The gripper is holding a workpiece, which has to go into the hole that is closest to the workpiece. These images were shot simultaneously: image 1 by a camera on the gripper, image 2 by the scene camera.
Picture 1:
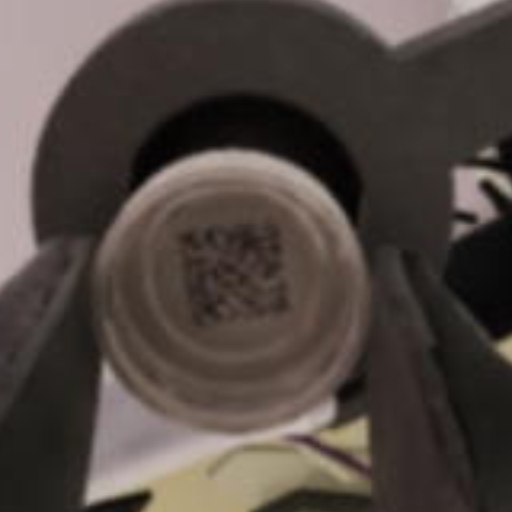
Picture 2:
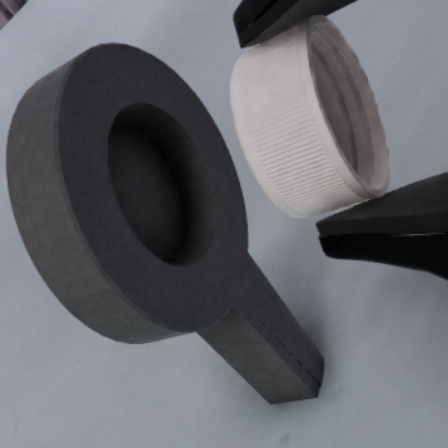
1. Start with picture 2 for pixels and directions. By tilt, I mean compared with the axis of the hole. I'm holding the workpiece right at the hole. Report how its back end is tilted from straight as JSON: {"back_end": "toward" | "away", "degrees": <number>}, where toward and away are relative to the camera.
{"back_end": "away", "degrees": 3}
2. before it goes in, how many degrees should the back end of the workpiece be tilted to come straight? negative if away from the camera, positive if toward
+3°
